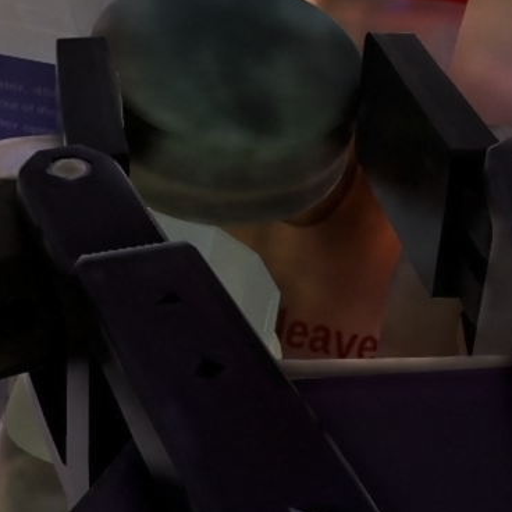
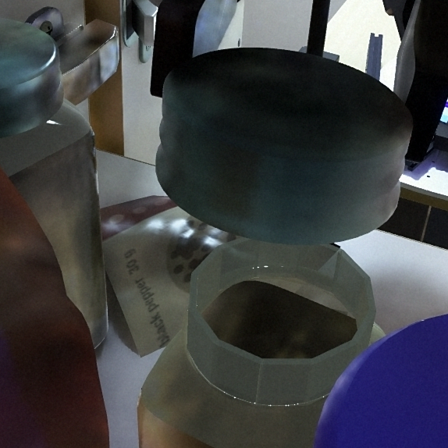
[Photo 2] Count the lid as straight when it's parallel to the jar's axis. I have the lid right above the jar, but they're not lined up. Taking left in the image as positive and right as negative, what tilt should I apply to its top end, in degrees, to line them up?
3°
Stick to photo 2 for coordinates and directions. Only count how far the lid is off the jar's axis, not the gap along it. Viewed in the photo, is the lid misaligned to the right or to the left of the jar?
Left
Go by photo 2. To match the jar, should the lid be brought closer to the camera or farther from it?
Farther
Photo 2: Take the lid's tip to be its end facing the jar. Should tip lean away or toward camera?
away
